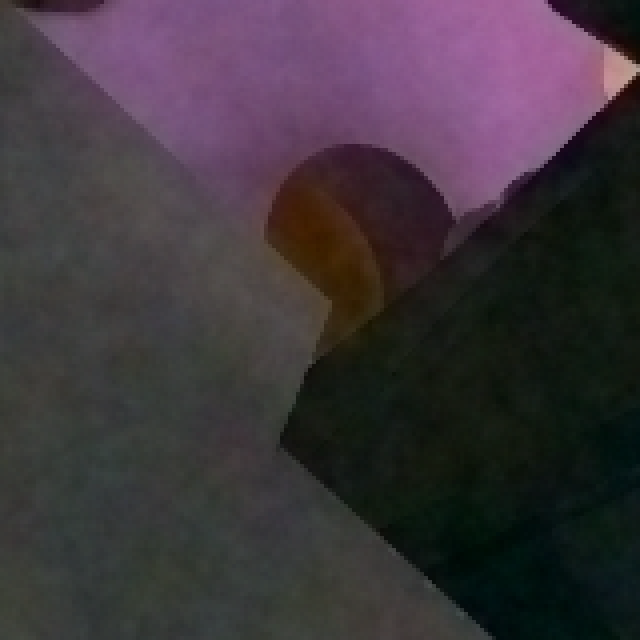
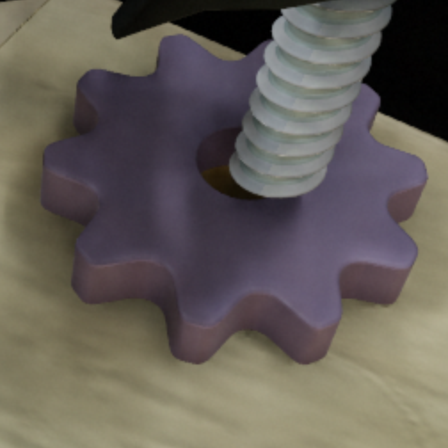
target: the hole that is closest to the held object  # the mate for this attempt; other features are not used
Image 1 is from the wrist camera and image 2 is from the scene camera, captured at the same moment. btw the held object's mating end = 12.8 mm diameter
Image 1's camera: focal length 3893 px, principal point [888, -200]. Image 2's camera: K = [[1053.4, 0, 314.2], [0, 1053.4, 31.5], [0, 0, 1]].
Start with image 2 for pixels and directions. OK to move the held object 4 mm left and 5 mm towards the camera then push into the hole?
No. That move goes the wrong way. Swing the held object's back end 3° left, pivoting on its leading end. Shift the held object 4 mm left and 5 mm away from the camera. Then guide it straight in.
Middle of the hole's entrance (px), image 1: [369, 262]
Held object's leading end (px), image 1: [510, 300]
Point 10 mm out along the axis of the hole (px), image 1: [475, 224]
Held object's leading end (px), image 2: [269, 174]
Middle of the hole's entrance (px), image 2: [244, 161]
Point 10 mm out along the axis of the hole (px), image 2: [257, 111]
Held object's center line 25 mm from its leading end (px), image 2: [318, 38]
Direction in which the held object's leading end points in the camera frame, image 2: [-0.26, 0.72, 0.64]
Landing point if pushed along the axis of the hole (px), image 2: [262, 197]
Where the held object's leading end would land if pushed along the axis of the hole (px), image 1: [461, 316]
